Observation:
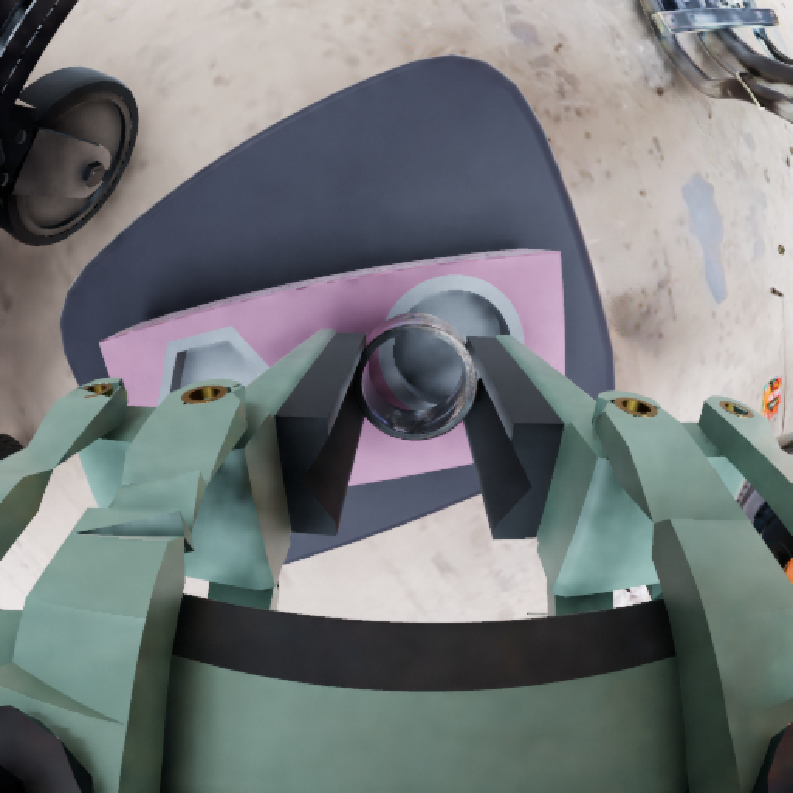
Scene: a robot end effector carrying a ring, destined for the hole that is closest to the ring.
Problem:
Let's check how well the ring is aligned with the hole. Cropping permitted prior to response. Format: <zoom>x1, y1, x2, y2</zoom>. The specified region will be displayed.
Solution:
<zoom>230, 280, 550, 600</zoom>
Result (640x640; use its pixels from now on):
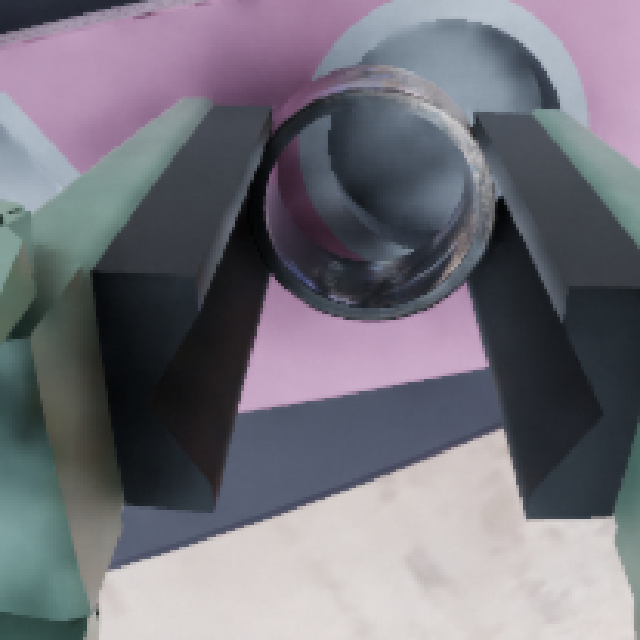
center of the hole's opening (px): [449, 140]
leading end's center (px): [371, 174]
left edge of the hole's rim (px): [328, 142]
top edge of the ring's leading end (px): [372, 64]
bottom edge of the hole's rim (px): [443, 253]
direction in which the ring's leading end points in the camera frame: [0.04, -0.37, 0.93]
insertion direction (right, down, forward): [-0.09, -0.36, 0.93]
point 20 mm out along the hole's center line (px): [488, 185]
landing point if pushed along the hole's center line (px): [367, 166]
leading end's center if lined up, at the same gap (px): [455, 147]

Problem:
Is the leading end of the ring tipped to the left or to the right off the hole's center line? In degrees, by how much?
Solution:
7° right

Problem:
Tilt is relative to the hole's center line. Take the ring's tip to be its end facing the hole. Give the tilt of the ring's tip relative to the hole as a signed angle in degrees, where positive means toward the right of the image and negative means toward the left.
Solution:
+7°

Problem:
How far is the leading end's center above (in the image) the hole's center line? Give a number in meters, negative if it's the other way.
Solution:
-0.0035

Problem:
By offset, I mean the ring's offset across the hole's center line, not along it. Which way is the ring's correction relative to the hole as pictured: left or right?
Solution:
Right
